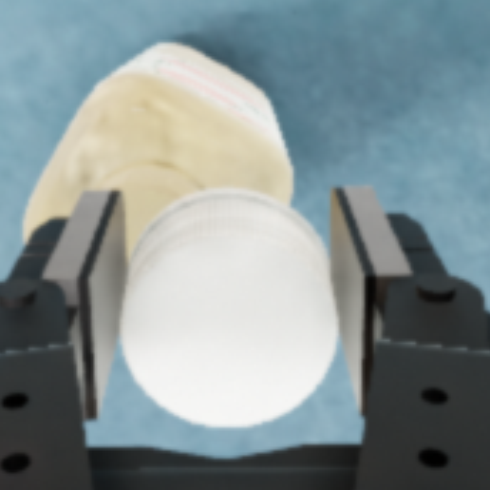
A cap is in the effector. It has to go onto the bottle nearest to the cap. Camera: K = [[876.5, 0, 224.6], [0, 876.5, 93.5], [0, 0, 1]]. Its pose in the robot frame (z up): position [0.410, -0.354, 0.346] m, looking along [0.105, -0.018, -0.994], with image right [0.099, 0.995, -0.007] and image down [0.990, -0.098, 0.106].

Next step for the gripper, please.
Tilt the cap's rear end 8 degrees nearer to the camera, pivoting on its leading end. Move the cap 17.7 mm to the left and 3.3 mm further from the camera. Then slide it straight on.

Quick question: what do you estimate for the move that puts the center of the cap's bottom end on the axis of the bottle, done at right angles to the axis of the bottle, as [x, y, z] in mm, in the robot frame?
[-1.7, -17.9, 0.0]

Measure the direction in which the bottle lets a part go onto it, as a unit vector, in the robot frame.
[0.00, 0.00, -1.00]

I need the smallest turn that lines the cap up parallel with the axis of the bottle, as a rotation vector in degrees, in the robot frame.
[-1, -8, 0]
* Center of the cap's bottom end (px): (228,283)
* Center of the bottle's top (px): (139,260)
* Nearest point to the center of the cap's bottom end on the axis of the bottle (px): (131,283)
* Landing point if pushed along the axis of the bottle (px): (228,259)
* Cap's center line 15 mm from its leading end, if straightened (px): (228,311)
